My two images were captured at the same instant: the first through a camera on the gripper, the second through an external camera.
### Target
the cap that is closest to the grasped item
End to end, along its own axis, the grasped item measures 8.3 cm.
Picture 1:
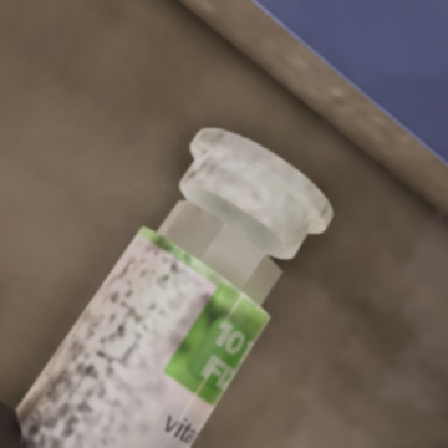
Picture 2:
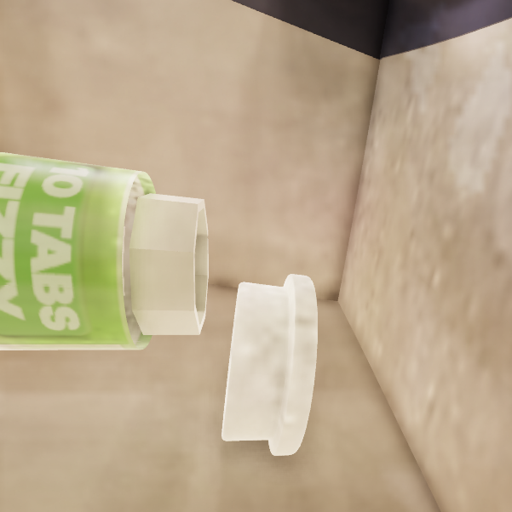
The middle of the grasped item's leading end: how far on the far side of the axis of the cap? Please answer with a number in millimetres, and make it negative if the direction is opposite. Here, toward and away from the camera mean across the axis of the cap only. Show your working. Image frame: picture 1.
Picture 1: leading end at (230, 234), cap at (235, 221)
Picture 2: leading end at (202, 266), cap at (231, 359)
Let g be the gap along the axis, d the offset away from picture 1's camera, and s the offset to the right in picture 1
s ≈ 0.6 mm
In picture 1 it looks 2.7 mm out along the axis: 0.98 g + 0.2 d = 2.7
In picture 2 it looks -16.0 mm across the axis (down is positive): 0.98 d + 0.19 s = -16.0
Solving: g = 6.1 mm, d = -16.4 mm
So: -16.4
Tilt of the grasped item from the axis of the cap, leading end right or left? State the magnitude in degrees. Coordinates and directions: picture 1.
2° right
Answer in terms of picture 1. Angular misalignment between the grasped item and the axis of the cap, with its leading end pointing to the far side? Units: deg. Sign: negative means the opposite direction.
-4
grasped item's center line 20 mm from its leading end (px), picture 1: (168, 326)
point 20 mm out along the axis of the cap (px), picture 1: (183, 304)
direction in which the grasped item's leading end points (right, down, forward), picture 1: [0.56, -0.77, 0.29]
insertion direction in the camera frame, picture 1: [0.53, -0.77, 0.36]
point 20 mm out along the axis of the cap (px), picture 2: (95, 354)
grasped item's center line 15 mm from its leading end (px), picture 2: (96, 260)
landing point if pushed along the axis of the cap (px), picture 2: (240, 270)
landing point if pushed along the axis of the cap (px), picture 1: (246, 208)
